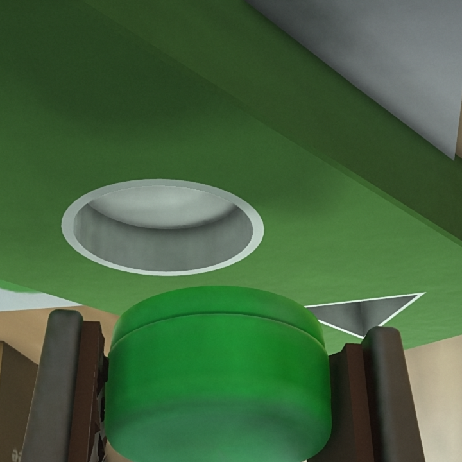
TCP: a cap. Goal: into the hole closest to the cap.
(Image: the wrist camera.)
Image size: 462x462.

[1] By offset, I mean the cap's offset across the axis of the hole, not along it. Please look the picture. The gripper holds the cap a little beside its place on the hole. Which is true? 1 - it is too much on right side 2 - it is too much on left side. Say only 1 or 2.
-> 1
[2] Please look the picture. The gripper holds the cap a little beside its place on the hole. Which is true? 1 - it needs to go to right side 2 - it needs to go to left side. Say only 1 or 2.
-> 2
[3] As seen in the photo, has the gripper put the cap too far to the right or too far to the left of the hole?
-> It has put it too far to the right.
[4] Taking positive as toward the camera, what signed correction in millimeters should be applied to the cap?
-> -16.1 mm
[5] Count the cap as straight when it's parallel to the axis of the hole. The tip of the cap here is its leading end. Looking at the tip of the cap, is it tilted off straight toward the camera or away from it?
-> Away
